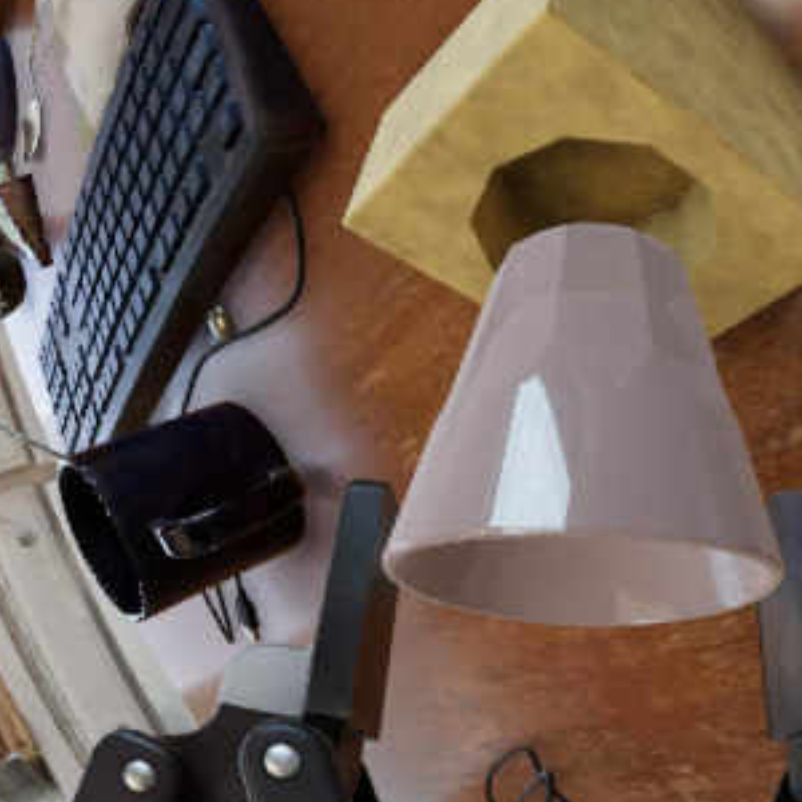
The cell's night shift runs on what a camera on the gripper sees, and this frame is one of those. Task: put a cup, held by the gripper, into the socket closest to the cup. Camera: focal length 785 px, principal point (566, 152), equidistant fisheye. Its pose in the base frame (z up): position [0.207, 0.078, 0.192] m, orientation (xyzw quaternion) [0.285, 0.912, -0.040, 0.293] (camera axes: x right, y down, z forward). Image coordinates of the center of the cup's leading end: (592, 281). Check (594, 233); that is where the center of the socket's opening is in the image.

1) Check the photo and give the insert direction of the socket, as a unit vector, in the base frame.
[0.00, -0.69, -0.72]
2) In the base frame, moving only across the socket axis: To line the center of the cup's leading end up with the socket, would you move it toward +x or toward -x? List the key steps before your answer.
Move to the right ≈ -0.1 mm, along [-0.66, 0.54, -0.52]
Move further from the camera ≈ -2.0 mm, along [0.75, 0.48, -0.45]
x: -0.1 × -0.66 + -2.0 × 0.75 = -1.4 mm
Final answer: -x
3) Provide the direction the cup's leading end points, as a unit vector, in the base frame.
[-0.05, -0.74, -0.67]
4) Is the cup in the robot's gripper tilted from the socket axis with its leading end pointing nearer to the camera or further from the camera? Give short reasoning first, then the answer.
If it were straight, the cup would be seen about 49° from end-on
It's seen about 54° from end-on
Its rear end leans 54 - 49 = 5° further from the camera, so its leading end points nearer to the camera
Final answer: nearer
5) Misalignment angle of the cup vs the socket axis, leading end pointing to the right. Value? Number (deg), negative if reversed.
-1
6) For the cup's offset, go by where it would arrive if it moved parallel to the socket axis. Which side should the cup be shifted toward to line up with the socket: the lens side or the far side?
the lens side
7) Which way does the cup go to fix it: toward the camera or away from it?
Toward the camera, 2.0 mm.
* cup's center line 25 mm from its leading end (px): (589, 402)
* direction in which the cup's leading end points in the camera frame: [0.04, -0.70, 0.71]
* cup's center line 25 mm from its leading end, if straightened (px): (586, 396)
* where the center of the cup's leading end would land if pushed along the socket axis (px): (594, 240)
